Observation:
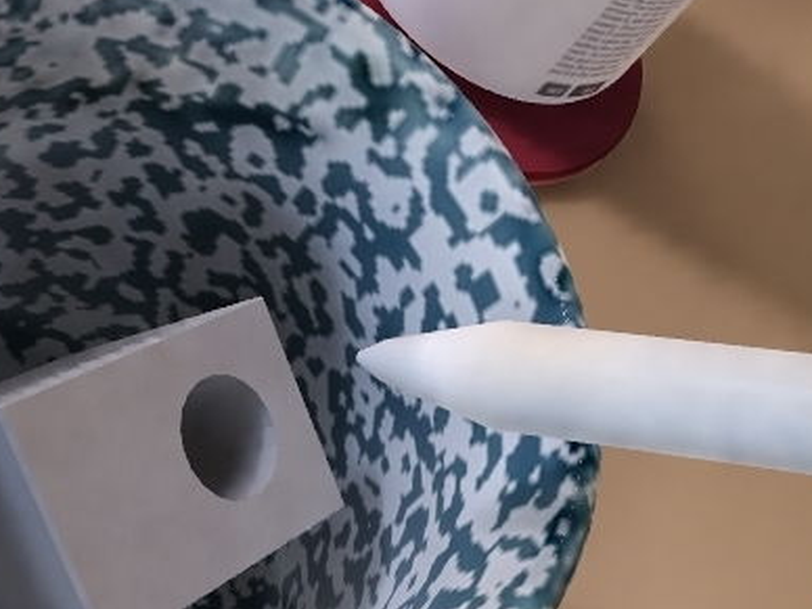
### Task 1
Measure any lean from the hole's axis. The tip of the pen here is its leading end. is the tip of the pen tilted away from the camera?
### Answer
no
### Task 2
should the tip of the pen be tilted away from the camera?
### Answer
yes
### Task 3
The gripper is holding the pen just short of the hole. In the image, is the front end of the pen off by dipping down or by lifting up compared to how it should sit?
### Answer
up
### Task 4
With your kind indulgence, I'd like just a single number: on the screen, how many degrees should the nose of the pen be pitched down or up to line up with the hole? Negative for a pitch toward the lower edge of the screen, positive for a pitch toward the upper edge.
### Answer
-18°
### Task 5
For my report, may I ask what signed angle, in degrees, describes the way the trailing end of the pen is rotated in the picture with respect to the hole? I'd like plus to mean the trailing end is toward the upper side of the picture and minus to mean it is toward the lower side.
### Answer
-18°
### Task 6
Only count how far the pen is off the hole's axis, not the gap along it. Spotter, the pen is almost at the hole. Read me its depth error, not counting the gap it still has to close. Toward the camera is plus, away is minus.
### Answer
+4.1 mm
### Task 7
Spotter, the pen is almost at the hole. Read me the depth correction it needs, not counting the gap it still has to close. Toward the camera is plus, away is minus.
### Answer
-4.1 mm
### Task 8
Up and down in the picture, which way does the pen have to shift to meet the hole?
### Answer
Down
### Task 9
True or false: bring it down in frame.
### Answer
True
